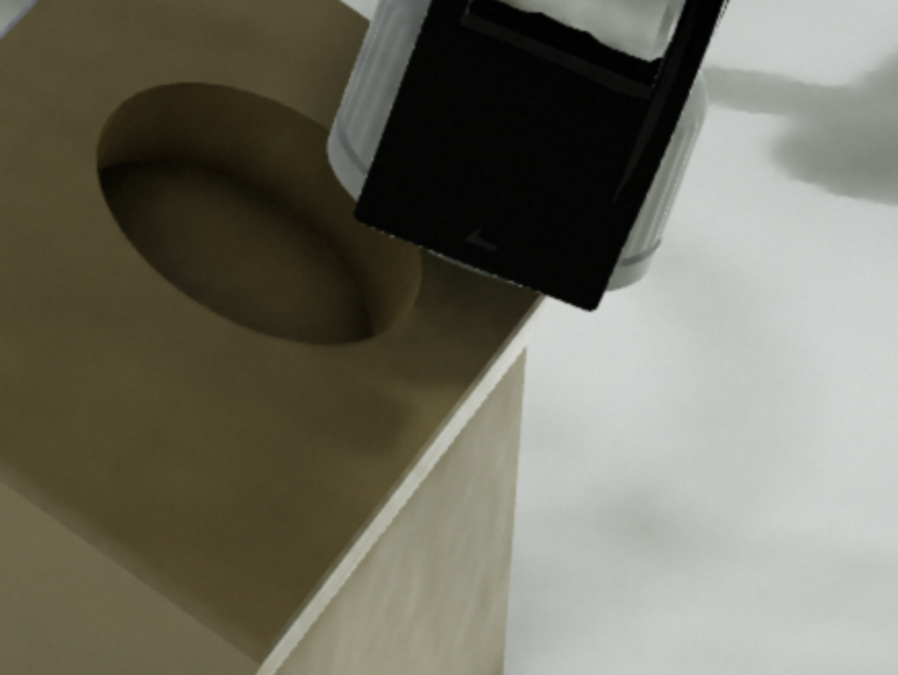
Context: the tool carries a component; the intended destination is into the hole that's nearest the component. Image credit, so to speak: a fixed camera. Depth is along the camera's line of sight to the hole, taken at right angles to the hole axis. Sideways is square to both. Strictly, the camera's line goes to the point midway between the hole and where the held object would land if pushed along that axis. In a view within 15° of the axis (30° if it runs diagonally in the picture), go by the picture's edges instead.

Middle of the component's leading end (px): (491, 198)
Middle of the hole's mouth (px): (260, 211)
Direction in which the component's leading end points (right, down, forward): [-0.31, 0.83, 0.46]
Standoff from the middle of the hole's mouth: 8.6 mm
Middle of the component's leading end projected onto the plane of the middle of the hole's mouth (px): (449, 264)
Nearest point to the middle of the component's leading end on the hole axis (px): (300, 144)
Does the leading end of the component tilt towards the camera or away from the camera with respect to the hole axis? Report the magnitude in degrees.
12° towards
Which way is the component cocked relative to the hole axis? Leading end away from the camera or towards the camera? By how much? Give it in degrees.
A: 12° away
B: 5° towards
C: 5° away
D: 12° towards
D
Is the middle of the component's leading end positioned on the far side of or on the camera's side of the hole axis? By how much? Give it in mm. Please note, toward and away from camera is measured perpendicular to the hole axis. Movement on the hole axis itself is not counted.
7.0 mm to the far side
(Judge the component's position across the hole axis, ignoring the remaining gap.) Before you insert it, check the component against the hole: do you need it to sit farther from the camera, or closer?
Closer
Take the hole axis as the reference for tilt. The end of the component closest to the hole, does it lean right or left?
It leans right.
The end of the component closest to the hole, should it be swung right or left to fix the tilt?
It should be swung left.
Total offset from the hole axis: 17.5 mm
